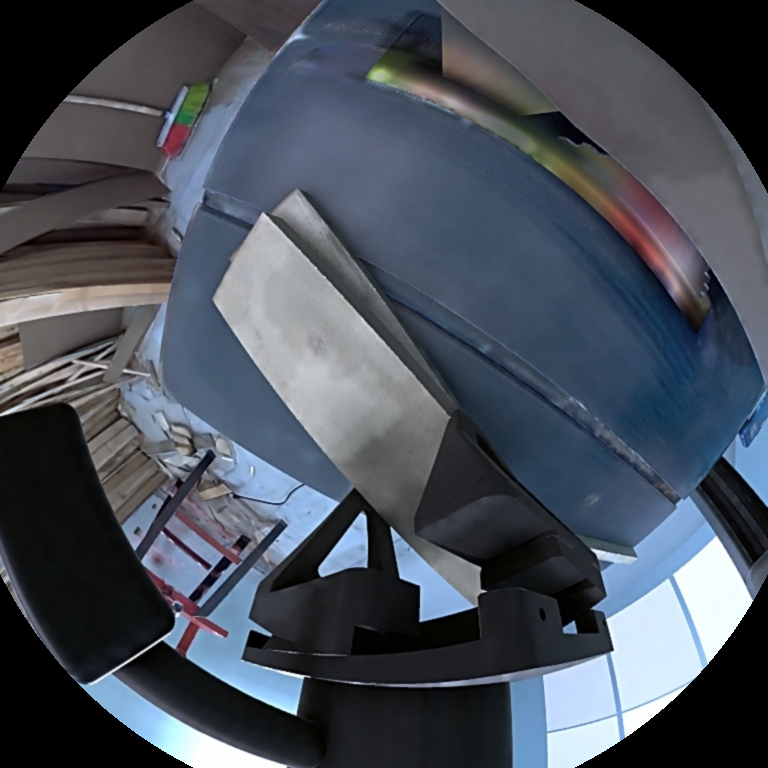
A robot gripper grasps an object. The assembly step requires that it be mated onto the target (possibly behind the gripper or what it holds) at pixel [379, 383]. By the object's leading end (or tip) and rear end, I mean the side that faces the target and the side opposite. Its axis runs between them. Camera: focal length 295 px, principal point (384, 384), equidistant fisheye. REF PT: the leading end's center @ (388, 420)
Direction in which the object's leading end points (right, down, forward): [0.36, -0.22, 0.91]

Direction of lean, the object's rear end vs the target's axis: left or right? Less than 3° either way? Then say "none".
Left
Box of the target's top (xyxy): [227, 187, 508, 518]
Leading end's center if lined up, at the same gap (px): (368, 414)
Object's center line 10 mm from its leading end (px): (380, 428)

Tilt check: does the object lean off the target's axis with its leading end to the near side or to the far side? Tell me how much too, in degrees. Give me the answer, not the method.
7° to the far side

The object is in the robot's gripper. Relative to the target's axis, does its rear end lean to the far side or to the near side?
Near side

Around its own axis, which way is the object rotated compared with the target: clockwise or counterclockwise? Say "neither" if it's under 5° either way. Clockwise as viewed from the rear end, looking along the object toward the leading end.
Counterclockwise

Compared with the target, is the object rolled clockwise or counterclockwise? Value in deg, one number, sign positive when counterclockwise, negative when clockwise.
12
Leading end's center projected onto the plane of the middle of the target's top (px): (395, 388)
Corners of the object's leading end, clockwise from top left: (282, 218), (570, 549), (481, 589), (231, 298)
